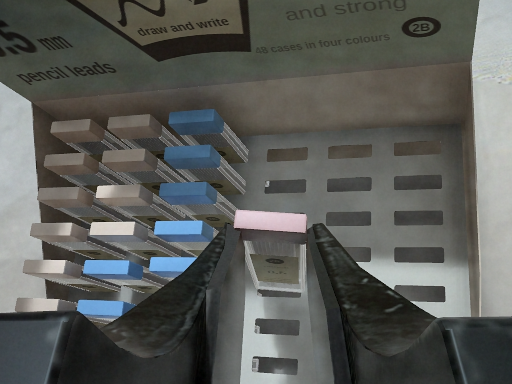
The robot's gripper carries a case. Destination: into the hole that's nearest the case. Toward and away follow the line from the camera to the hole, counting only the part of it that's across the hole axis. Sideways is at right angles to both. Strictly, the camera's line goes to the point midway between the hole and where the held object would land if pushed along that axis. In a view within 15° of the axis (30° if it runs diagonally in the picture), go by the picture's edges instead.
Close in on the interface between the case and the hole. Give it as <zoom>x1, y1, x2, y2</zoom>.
<zoom>130, 150, 330, 350</zoom>
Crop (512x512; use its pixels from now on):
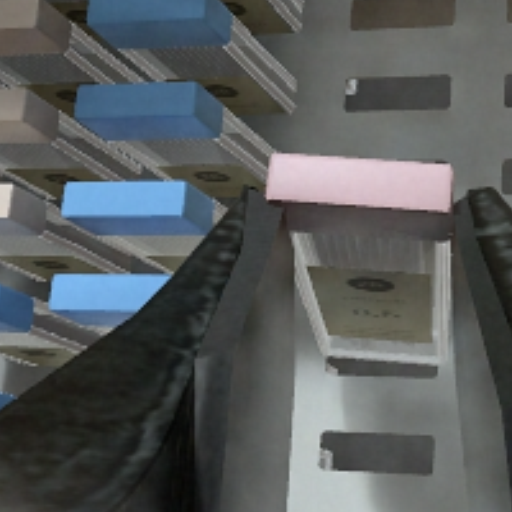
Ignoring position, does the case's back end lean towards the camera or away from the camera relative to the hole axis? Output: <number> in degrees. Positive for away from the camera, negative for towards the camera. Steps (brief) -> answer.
Leading end at [385, 343]
50 mm back along its center line: [370, 247]
If it were straight, that would be at [270, 270]
The difference has a component of 68.9 px towards the camera
At about 8.23 px/mm, that's 68.9 / 8.23 = 8.4 mm
Its back end leans asin(8.4 / 50) = 10° that way, so its leading end points away from the camera
Answer: -10
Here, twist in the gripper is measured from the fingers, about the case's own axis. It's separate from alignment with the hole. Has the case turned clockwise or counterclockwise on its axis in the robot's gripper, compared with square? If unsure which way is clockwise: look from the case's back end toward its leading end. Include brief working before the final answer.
Across its leading end, its midline runs from [323, 338] to [447, 348]
Square in the fingers, that would run from [322, 345] to [447, 342]
So it's rolled about 6° clockwise
Answer: Clockwise
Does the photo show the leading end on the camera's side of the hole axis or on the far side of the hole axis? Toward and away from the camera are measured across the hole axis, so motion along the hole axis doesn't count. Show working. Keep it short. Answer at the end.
Leading end at [385, 343], hole at [381, 357]
Gap along the axis ≈ 9.4 mm
Pushed straight in, it lands at [401, 353]
Its miss has a component of 14.9 px towards the camera
Scale that way ≈ 6.38 px/mm
Offset = 14.9 / 6.38 = 2.3 mm
Answer: Camera's side
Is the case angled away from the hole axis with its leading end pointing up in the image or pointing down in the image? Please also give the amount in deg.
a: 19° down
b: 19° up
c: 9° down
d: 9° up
c
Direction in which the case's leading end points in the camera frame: [0.07, 0.37, 0.93]
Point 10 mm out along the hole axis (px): [363, 346]
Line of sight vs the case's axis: 12°
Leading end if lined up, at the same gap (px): [364, 347]
